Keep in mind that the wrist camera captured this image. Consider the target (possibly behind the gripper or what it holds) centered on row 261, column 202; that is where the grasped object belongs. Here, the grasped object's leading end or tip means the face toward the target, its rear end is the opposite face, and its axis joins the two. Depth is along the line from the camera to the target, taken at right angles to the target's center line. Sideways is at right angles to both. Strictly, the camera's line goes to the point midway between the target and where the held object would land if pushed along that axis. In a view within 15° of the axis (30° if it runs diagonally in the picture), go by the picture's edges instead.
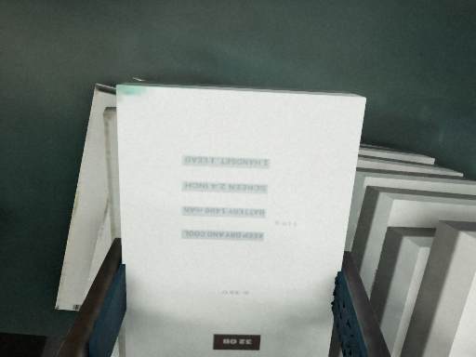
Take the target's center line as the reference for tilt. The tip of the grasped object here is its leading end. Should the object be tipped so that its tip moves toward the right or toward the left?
Its tip should move toward the left.

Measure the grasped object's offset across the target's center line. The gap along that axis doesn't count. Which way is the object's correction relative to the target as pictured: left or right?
Left

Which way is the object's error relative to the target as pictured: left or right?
Right

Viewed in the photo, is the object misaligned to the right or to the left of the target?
Right

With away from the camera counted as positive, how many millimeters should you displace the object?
8 mm

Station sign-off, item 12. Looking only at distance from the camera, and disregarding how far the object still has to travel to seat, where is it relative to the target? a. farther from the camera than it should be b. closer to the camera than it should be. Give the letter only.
b

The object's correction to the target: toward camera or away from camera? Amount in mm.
Away from camera, 8 mm.
